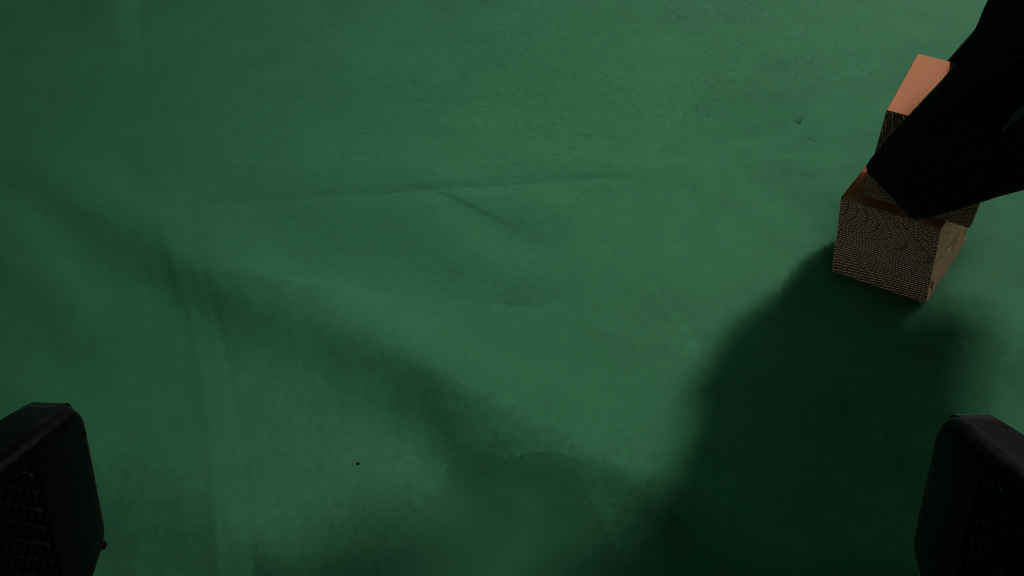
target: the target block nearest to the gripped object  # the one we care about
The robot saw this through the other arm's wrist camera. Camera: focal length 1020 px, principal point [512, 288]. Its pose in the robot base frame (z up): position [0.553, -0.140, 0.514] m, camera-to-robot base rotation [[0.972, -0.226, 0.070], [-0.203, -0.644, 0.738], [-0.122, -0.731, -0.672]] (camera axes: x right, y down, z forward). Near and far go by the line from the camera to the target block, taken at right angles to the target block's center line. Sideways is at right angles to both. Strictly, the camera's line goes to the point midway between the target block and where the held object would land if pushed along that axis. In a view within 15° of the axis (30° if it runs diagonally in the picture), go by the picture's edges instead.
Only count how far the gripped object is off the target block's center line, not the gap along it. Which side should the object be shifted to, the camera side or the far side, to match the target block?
The far side, 3.8 mm.

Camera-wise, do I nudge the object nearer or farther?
farther

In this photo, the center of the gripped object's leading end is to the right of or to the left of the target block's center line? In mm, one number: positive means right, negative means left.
5.0

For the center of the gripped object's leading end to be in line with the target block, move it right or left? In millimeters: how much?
left, 5.0 mm

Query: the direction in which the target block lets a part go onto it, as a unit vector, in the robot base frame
[0.00, 0.00, -1.00]

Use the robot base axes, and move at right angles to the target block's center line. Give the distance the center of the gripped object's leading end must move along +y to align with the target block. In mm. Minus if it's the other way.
5.9

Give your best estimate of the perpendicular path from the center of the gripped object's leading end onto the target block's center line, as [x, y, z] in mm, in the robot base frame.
[-2.1, 5.9, 0.0]

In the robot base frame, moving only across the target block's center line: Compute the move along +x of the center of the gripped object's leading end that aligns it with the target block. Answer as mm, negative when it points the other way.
-2.1

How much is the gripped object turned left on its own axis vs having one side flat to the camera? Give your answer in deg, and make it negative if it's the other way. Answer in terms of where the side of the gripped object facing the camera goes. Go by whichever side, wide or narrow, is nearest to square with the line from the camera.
4.0

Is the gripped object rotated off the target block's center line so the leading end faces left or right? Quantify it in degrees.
left, 5.6°

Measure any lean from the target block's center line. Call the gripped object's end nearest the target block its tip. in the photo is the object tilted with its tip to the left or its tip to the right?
left

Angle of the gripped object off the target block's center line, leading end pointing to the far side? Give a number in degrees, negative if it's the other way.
0.8

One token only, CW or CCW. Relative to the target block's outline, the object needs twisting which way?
CW

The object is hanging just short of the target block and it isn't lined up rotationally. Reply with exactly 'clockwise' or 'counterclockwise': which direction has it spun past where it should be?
counterclockwise
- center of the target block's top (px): [910, 183]
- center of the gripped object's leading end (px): [929, 181]
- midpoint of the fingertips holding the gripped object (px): [920, 151]
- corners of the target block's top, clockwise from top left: [882, 143], [981, 170], [941, 228], [839, 197]
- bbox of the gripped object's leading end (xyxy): [862, 137, 995, 228]
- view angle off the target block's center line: 53.3°
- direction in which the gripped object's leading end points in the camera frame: [0.04, 0.70, 0.71]
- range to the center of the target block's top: 32.4 cm
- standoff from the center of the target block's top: 4.6 mm
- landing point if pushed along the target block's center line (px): [927, 193]
